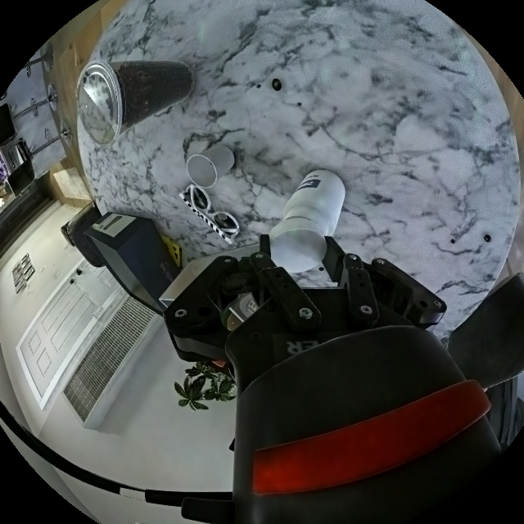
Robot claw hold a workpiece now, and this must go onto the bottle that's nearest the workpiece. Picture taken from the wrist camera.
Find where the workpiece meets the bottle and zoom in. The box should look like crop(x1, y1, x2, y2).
crop(250, 190, 350, 290)
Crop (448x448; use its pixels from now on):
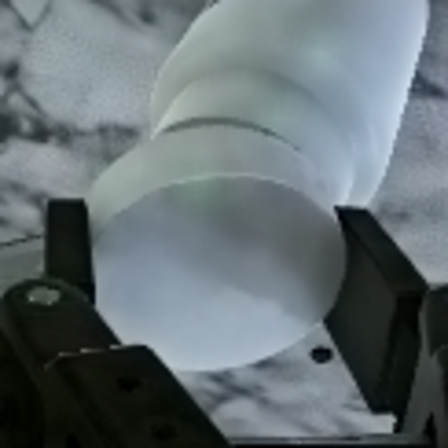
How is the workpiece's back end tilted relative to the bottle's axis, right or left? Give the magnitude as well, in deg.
right, 23.7°
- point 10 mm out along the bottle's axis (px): [217, 237]
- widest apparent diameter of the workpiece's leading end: 258 px
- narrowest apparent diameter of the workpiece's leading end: 195 px
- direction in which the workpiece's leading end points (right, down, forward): [0.00, -0.72, 0.69]
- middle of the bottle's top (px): [232, 205]
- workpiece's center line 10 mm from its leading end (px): [212, 269]
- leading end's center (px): [206, 232]
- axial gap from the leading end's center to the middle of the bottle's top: 13.5 mm
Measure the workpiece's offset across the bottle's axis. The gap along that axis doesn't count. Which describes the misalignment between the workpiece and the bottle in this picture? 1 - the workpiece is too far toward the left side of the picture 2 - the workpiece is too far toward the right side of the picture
1
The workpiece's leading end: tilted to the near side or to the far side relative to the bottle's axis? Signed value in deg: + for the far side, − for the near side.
8.7
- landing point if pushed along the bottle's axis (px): [228, 188]
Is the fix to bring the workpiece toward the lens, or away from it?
Away from the lens, 3.4 mm.
